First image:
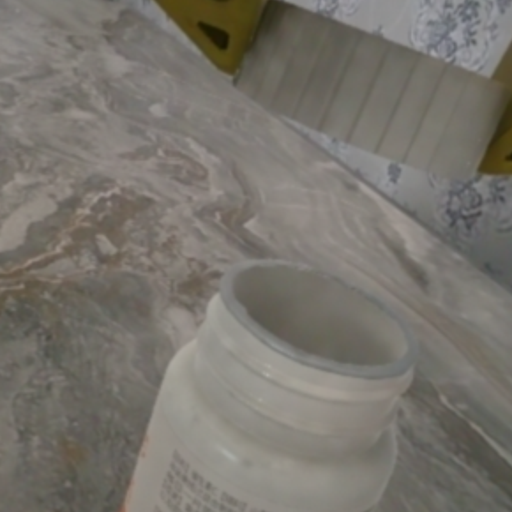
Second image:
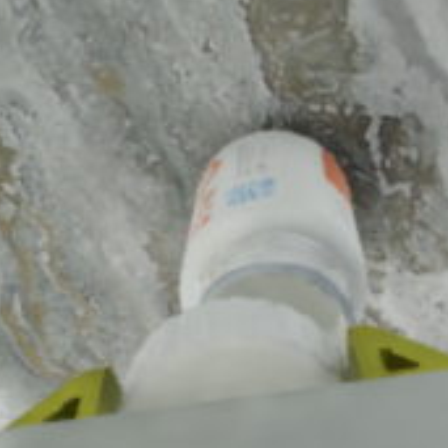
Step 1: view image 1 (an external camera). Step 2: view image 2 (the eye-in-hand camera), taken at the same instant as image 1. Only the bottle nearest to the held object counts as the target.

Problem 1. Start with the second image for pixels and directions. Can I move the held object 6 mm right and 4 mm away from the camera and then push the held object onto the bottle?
No. Swing the held object's tail end 2° left and 7° away from the camera, pivoting on its leading end. Then make that move, and push it straight on.
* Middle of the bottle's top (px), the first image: (319, 310)
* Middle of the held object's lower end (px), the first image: (349, 128)
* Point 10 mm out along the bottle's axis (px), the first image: (339, 260)
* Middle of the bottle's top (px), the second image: (274, 339)
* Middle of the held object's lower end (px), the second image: (239, 406)
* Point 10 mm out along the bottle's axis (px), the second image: (274, 363)
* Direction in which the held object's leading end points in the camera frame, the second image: [-0.02, -0.43, 0.90]
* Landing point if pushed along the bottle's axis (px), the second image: (243, 323)
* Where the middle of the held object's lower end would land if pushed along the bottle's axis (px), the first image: (289, 287)
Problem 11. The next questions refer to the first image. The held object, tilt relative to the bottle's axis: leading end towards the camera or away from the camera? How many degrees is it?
Towards, 7°
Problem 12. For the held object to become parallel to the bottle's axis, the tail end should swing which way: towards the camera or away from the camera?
Towards
